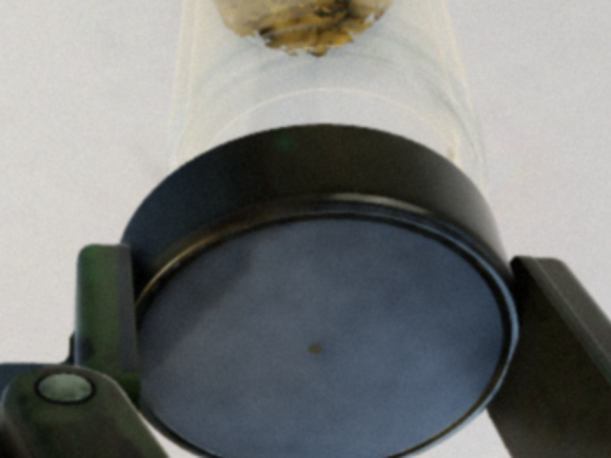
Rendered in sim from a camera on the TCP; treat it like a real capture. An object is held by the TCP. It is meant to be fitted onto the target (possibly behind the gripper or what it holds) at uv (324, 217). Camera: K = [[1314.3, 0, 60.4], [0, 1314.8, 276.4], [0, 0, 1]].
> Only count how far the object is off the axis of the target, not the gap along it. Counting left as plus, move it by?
-3.0 mm
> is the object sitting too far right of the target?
no
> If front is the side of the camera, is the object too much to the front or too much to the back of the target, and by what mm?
Too much to the front, 1.8 mm.
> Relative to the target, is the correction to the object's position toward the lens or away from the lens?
Away from the lens
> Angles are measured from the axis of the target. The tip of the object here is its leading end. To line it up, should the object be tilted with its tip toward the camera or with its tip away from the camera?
Tilt it 9° with its tip away from the camera.
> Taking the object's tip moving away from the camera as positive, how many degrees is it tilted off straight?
-9°
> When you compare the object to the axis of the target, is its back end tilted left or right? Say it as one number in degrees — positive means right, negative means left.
5
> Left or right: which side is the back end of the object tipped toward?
Right
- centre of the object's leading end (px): [304, 276]
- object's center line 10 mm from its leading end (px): [312, 330]
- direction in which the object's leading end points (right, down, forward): [0.03, -0.68, 0.73]
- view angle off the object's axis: 43°
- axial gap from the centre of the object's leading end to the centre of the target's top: 17.2 mm
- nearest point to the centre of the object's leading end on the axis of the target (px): [327, 287]
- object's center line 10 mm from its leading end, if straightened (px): [304, 321]
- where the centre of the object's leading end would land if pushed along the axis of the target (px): [303, 207]
